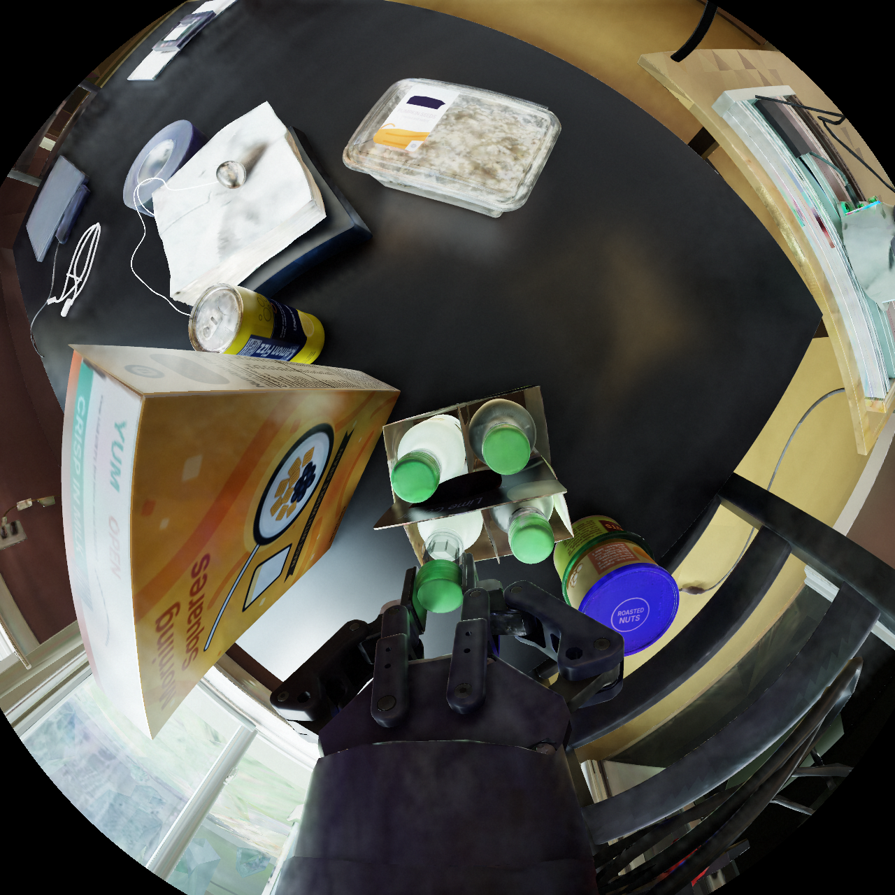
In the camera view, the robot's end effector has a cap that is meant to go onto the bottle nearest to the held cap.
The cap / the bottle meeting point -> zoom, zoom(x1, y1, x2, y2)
zoom(410, 520, 510, 620)
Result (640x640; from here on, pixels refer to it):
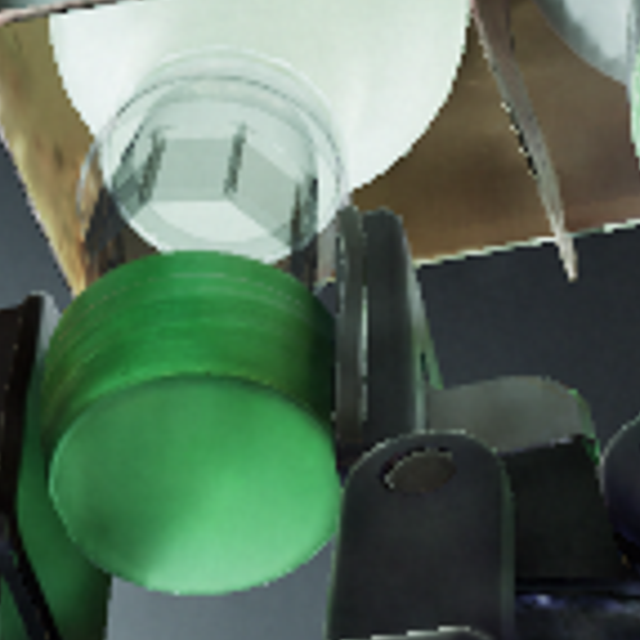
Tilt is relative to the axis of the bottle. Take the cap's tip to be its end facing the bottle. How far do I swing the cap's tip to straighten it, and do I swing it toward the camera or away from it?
4°, away from the camera
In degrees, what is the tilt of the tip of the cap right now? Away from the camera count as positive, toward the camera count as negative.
-4°
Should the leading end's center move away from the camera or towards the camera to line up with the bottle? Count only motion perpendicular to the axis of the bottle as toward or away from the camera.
Towards
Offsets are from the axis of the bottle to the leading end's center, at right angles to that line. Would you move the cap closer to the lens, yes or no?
Yes
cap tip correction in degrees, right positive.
8
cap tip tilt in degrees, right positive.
-8
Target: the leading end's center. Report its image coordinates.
(195, 363)
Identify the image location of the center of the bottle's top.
(195, 287)
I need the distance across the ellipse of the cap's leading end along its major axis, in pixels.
300 px
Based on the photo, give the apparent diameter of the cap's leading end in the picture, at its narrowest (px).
232 px
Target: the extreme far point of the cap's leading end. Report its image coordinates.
(169, 476)
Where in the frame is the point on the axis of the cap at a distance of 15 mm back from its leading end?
(199, 469)
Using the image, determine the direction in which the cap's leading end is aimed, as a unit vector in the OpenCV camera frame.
[-0.04, -0.26, 0.96]
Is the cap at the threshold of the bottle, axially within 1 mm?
No
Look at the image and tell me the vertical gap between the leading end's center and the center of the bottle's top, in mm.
6 mm
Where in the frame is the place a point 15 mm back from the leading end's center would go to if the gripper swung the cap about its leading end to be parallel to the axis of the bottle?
(176, 454)
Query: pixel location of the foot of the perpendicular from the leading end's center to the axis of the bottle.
(188, 322)
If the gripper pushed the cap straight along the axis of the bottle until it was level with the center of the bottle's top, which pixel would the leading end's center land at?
(202, 327)
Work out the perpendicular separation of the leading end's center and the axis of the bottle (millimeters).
4 mm
